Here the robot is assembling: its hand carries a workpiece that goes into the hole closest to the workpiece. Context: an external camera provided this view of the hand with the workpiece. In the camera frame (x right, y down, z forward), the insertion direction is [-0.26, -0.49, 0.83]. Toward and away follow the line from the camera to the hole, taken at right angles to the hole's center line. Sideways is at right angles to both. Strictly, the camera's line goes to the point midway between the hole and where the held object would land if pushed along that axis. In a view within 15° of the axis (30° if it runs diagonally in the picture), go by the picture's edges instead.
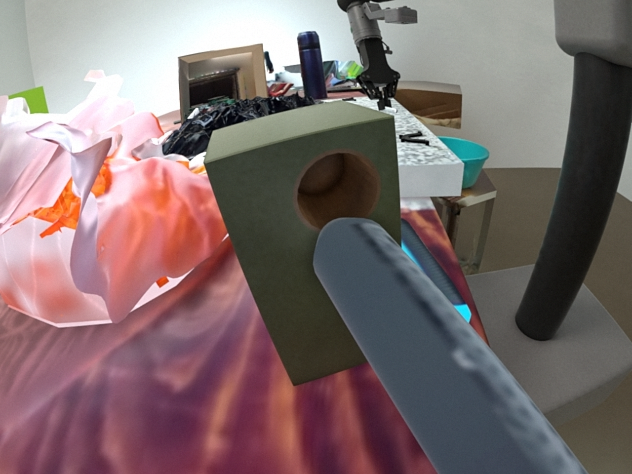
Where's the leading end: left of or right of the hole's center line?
left
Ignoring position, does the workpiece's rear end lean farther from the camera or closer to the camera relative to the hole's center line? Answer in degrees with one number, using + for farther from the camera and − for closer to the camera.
0
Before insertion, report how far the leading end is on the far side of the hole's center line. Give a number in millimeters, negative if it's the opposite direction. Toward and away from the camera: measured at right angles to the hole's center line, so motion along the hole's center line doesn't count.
10.8
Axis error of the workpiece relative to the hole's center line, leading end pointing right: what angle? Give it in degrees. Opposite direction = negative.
-1
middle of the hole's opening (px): [338, 193]
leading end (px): [339, 237]
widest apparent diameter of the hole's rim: 84 px
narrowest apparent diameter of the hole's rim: 74 px
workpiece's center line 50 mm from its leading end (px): [424, 362]
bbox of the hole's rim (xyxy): [297, 152, 377, 231]
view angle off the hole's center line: 29°
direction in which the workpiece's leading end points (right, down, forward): [-0.27, -0.47, 0.84]
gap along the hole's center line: 3.3 mm
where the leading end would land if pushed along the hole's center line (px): [336, 232]
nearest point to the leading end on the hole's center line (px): [342, 198]
